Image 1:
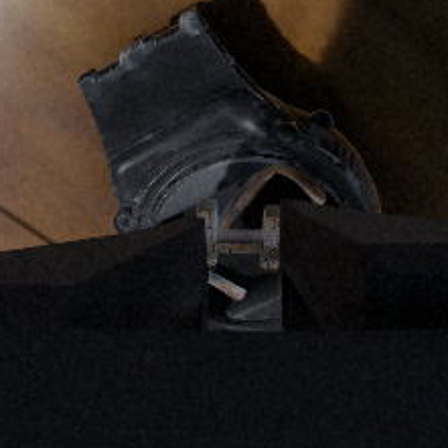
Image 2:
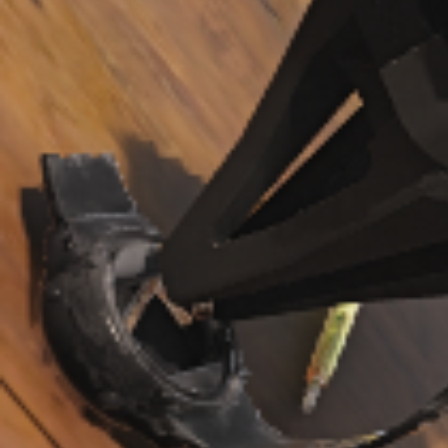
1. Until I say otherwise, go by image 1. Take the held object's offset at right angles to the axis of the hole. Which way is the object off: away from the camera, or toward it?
toward
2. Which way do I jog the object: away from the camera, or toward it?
away
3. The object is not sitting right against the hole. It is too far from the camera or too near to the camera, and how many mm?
Too near to the camera, by 6.8 mm.
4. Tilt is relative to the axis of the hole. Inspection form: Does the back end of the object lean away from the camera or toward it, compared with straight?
The back end leans 7° away from the camera.
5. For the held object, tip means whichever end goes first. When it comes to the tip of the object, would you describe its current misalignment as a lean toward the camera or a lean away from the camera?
Toward
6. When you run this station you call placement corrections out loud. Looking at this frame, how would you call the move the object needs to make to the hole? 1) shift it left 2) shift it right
2
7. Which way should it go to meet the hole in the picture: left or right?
Right
